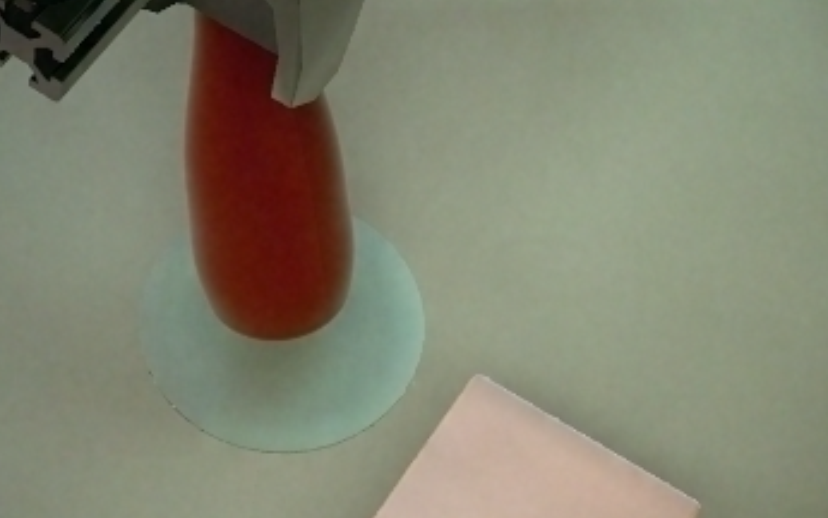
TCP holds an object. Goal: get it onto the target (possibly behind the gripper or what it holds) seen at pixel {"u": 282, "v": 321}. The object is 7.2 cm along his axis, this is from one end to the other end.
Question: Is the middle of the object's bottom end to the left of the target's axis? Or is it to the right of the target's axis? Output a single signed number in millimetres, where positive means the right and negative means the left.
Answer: -0.6
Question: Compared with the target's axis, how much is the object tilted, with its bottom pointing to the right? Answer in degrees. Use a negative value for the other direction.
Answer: 7
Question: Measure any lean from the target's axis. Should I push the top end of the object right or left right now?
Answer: Right
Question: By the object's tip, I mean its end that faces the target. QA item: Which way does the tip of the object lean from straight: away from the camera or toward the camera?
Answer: The tip leans 15° toward the camera.
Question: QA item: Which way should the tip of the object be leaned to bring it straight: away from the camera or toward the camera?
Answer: The tip should be leaned 15° away from the camera.
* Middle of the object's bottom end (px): (279, 290)
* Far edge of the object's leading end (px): (284, 236)
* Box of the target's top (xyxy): [139, 197, 424, 450]
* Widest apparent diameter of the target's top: 286 px
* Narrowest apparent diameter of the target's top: 253 px
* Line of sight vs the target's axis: 27°
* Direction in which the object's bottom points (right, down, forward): [0.02, 0.65, 0.76]
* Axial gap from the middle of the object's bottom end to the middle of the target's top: 8.0 mm
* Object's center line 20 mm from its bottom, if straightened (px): (283, 208)
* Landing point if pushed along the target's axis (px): (277, 320)
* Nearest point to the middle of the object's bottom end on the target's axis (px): (284, 291)
